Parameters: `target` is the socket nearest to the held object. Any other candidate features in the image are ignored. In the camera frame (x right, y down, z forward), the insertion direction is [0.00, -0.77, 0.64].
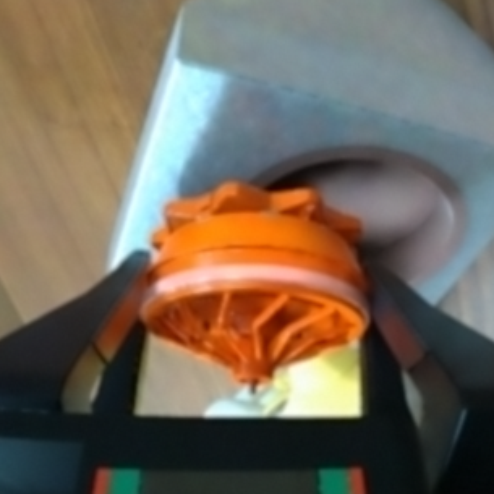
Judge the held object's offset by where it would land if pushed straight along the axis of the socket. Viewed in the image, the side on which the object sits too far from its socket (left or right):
Left

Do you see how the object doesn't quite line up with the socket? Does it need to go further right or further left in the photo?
It needs to go further right.

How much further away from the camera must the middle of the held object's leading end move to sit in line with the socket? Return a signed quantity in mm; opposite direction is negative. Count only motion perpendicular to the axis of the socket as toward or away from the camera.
12.4

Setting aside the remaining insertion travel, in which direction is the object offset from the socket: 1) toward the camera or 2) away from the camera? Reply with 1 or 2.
1

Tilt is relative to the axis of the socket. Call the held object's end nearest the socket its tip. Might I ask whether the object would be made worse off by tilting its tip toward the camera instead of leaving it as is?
Yes

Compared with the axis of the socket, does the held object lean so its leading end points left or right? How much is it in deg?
3° right
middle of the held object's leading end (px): [257, 234]
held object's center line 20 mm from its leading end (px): [255, 313]
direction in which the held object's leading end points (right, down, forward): [0.03, -0.90, 0.44]
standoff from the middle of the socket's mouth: 8.2 mm
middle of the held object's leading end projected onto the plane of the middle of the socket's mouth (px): [257, 209]
